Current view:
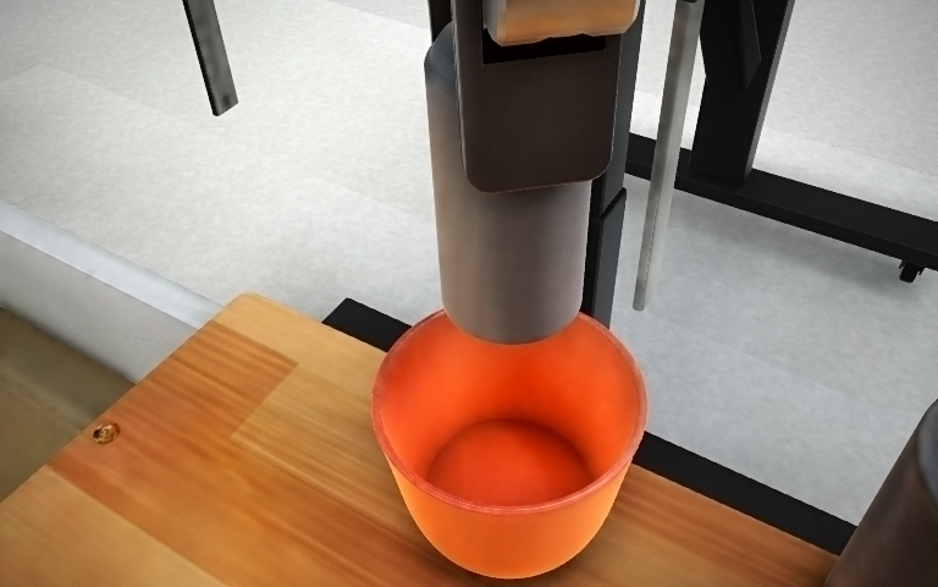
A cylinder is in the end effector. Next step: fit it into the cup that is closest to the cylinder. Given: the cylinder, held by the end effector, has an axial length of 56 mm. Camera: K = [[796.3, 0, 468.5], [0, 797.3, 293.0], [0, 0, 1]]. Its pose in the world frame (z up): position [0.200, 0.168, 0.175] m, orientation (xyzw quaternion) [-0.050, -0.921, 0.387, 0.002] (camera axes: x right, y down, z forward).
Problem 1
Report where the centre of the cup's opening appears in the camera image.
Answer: x=508, y=390
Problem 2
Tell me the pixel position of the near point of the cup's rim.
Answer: x=507, y=505
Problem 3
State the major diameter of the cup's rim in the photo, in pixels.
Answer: 258 px
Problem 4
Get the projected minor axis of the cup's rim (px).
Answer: 203 px
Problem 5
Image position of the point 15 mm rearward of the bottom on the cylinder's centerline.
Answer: x=511, y=238
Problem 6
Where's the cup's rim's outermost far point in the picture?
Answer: x=508, y=299
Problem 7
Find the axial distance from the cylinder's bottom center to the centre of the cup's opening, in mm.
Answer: 20.3 mm
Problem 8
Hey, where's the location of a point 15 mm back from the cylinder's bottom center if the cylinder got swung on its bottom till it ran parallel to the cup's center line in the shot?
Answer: x=511, y=238
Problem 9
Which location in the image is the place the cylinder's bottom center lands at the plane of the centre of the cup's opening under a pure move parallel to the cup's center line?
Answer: x=511, y=361
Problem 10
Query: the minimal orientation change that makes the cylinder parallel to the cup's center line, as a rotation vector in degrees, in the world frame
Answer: [-1, 0, 0]
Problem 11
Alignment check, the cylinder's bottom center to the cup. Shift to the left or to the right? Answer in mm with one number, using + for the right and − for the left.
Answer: -0.7
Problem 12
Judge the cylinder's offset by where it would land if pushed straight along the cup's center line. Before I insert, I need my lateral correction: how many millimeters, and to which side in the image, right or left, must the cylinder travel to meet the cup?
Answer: 0.7 mm, left
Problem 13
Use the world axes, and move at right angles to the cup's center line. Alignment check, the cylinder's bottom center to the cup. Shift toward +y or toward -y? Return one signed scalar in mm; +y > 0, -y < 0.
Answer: 8.0
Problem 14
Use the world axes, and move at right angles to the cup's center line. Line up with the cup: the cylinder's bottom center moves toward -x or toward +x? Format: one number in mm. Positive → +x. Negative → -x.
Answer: 1.7
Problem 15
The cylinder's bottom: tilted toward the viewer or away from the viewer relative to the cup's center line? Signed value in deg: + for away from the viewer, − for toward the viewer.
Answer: -1
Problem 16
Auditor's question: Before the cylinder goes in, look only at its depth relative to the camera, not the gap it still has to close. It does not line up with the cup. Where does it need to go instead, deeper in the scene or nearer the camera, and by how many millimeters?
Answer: Nearer the camera, 8.1 mm
